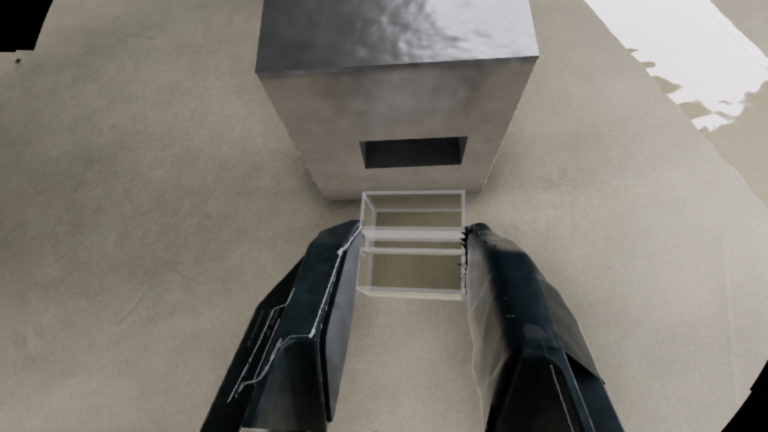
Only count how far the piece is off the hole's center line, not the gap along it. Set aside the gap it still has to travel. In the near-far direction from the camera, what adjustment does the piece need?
Move it nearer the camera.

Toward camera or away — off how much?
5 mm away from the camera.

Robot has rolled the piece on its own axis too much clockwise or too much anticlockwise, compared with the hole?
anticlockwise

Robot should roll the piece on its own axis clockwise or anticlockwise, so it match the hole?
clockwise

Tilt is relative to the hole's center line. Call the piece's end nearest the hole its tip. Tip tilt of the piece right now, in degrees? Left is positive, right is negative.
-4.9°

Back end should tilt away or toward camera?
toward
